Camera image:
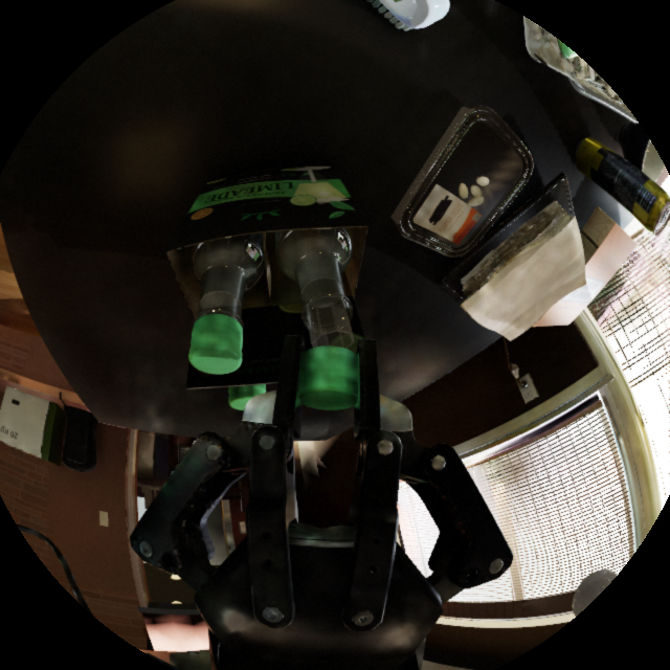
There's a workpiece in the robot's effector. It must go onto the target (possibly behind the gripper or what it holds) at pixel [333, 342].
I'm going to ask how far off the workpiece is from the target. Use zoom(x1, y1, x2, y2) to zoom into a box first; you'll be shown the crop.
zoom(270, 320, 380, 430)
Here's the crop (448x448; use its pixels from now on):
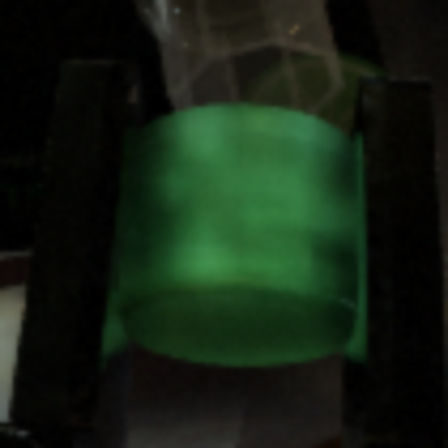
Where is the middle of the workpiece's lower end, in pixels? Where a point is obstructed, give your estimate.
[243, 164]
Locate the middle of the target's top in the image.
[258, 91]
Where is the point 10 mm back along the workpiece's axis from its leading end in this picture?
[240, 251]
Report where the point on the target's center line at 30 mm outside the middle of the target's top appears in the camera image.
[312, 344]
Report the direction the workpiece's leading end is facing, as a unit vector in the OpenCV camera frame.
[0.02, -0.83, 0.56]
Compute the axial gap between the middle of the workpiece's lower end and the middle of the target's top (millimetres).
10
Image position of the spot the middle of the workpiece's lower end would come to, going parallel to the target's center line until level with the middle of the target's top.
[228, 87]
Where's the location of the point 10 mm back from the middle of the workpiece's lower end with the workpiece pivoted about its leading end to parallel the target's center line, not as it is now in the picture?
[260, 250]
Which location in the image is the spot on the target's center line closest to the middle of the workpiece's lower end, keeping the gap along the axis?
[274, 167]
